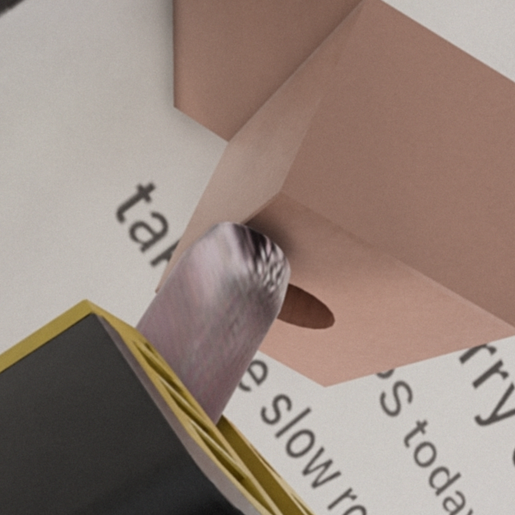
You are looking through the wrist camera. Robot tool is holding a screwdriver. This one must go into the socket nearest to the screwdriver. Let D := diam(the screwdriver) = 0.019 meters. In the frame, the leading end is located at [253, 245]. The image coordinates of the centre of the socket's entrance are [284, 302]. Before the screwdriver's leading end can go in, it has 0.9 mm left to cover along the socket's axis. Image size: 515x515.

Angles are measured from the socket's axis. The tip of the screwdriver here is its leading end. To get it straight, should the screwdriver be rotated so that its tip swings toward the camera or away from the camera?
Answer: Toward the camera
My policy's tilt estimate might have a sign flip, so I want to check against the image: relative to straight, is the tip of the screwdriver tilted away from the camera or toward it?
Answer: The tip is tilted away from the camera.
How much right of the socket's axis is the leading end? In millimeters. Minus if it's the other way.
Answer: -9
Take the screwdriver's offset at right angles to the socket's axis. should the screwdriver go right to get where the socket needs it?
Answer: yes
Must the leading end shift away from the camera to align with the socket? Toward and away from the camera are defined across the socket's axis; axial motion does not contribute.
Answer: yes
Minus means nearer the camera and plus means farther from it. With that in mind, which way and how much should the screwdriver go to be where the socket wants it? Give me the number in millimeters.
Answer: +21 mm
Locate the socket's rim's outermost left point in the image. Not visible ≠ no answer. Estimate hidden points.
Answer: [236, 281]
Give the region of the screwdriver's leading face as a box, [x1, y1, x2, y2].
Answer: [214, 215, 293, 274]
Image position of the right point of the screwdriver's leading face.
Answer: [292, 267]
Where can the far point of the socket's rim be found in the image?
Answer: [276, 318]
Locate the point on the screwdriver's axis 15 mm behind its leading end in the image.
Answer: [212, 313]
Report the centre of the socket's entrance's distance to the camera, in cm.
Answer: 18.1 cm
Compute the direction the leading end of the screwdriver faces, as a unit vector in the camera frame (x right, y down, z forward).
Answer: [0.49, -0.73, 0.47]
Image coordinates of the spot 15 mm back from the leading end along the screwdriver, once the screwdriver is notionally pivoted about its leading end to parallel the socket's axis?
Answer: [219, 320]
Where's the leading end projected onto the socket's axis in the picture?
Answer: [283, 306]
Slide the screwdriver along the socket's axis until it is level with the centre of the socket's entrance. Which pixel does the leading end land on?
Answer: [255, 241]
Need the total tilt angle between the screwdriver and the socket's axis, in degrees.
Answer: 7 deg
